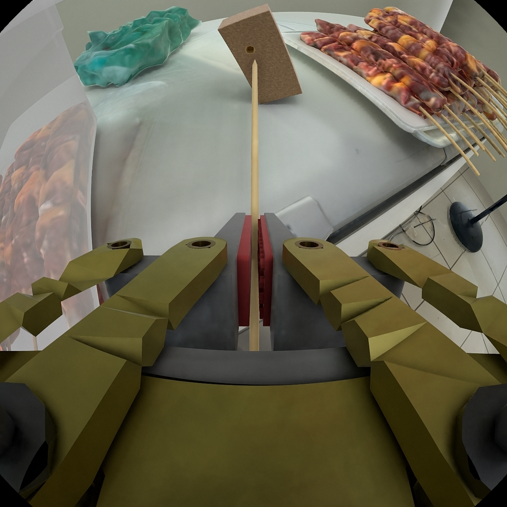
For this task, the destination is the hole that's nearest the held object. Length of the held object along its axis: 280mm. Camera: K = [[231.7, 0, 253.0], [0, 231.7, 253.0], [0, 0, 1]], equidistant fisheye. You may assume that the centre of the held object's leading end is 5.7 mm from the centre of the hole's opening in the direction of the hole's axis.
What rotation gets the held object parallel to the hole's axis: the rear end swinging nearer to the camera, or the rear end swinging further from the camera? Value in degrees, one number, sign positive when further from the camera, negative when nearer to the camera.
-4
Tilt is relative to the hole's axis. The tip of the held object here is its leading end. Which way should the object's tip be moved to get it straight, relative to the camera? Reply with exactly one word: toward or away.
away
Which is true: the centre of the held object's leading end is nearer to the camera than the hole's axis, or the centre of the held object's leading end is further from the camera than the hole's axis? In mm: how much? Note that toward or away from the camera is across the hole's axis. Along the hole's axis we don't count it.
Further, 8.8 mm
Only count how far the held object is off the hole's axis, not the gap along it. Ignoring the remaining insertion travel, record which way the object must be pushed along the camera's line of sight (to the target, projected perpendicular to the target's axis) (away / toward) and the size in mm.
Toward, 8.8 mm
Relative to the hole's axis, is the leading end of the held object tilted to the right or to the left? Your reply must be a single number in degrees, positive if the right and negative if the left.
-1
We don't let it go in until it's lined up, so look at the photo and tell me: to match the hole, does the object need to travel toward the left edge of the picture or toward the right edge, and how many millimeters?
Toward the left edge, 4.8 mm
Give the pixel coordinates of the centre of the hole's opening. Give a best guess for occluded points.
(250, 49)
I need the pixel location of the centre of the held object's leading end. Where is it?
(254, 59)
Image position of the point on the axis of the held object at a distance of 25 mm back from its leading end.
(254, 71)
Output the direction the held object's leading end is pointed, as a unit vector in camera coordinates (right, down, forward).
[0.00, -0.97, 0.26]
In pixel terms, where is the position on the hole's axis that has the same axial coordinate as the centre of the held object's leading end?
(250, 51)
